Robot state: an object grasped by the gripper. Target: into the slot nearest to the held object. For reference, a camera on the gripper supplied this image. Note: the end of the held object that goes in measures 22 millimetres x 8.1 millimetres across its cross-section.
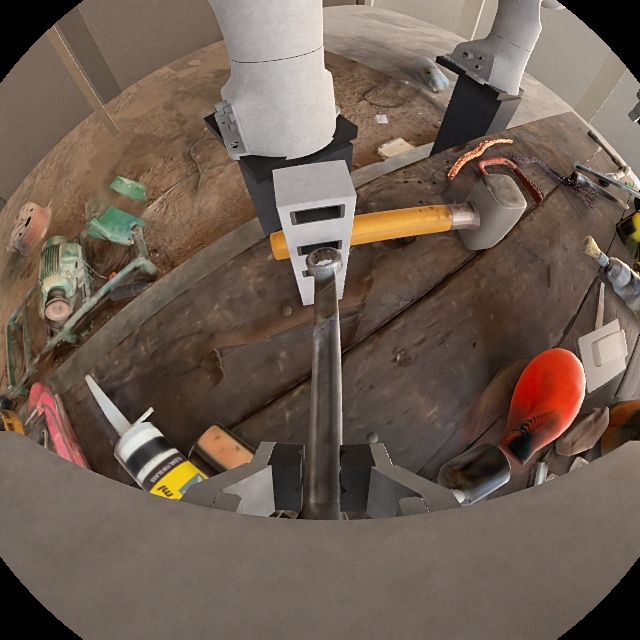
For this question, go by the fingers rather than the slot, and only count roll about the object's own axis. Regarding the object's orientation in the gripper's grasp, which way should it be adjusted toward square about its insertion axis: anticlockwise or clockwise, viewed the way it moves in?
Clockwise

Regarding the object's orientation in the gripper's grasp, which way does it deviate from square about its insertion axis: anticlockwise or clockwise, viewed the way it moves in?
Anticlockwise

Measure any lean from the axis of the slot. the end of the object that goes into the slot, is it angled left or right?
right

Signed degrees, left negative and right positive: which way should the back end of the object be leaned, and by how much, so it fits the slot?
+7°

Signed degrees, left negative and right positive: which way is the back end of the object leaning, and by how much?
-7°

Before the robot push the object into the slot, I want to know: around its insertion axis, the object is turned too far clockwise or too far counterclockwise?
Too far counterclockwise

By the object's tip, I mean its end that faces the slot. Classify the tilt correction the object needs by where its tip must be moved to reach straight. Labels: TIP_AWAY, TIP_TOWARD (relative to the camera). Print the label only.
TIP_TOWARD

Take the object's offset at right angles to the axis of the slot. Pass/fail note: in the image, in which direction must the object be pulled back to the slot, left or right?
Left

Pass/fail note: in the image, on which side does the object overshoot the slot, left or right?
Right
